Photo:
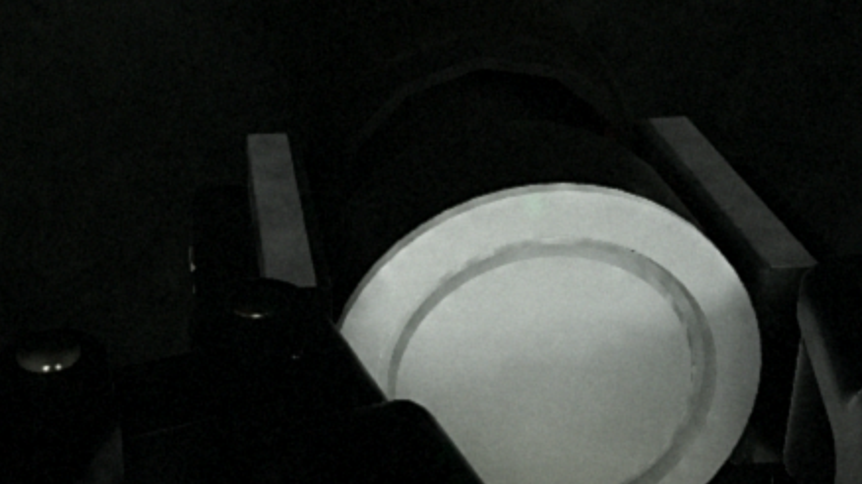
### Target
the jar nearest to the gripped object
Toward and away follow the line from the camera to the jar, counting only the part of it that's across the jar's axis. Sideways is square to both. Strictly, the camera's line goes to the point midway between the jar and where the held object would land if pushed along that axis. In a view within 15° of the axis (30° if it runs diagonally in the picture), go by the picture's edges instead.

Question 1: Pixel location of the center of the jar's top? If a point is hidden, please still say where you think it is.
[485, 201]

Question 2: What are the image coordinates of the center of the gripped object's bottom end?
[501, 298]

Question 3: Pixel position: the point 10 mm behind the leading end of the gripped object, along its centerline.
[525, 349]

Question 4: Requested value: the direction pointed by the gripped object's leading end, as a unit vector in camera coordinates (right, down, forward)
[-0.02, -0.36, 0.93]

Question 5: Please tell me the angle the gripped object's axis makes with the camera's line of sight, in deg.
33 degrees

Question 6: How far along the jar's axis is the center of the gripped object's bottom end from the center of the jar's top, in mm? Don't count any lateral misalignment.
14.8 mm

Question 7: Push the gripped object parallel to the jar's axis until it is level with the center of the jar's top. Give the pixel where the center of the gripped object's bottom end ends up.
[472, 233]

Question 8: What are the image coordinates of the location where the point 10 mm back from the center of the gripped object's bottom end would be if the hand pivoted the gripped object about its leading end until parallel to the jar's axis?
[525, 350]

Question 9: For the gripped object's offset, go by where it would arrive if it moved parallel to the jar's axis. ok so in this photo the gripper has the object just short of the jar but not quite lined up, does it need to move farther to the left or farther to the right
farther to the right

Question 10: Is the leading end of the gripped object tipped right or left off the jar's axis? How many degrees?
0 degrees

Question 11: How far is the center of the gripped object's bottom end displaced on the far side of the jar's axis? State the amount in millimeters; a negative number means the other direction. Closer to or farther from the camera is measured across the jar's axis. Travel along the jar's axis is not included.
3.2

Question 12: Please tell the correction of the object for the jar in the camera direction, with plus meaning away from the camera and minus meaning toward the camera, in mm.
-3.2 mm
